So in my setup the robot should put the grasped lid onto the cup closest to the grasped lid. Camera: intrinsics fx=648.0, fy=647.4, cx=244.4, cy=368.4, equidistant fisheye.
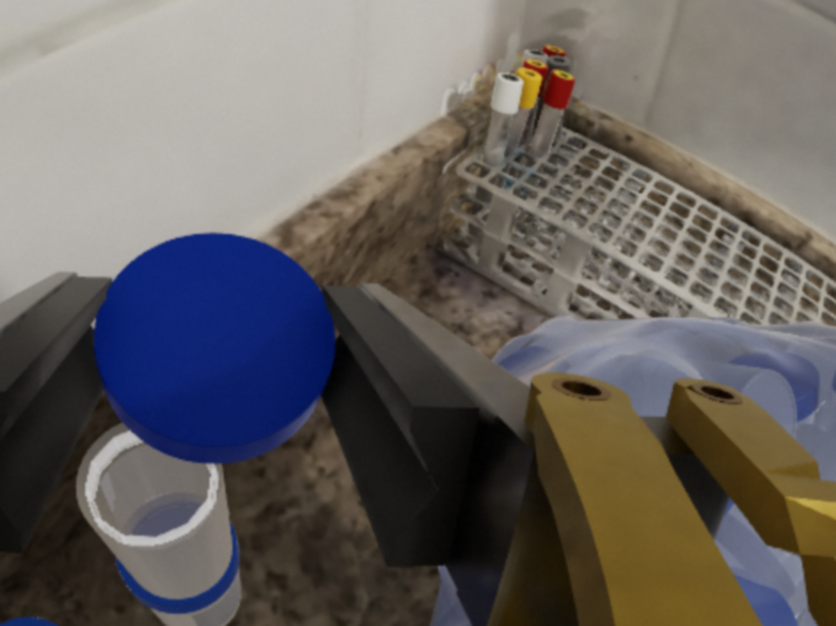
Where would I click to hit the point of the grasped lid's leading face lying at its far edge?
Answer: [185, 262]
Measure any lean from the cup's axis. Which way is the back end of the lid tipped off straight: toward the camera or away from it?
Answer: The back end is tipped toward the camera.
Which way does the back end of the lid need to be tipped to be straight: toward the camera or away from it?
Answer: The back end needs to be tipped away from the camera.
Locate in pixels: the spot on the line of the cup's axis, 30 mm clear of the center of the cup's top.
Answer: [126, 424]
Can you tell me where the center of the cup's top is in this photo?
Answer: [149, 480]
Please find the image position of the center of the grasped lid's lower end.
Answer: [213, 353]
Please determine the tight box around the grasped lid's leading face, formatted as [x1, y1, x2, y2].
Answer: [99, 259, 326, 463]
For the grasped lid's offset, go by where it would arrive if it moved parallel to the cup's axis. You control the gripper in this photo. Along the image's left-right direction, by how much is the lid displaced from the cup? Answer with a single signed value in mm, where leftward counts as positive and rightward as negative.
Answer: -23.2 mm
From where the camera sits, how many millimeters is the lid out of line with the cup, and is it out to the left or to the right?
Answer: 23.2 mm, to the right
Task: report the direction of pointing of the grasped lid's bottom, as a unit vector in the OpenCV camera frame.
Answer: [-0.07, 0.43, 0.90]
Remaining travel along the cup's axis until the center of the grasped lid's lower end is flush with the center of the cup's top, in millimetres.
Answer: 65.5 mm
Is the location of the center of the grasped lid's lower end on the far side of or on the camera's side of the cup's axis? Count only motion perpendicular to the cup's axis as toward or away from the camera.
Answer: Camera's side
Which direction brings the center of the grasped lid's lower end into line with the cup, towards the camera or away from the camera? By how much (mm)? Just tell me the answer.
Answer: Away, 15.5 mm
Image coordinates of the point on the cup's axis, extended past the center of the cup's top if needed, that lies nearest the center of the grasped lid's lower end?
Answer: [90, 331]
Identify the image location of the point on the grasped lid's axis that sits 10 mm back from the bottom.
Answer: [215, 329]
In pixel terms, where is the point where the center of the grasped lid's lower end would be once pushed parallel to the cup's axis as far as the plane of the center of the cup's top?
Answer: [240, 501]
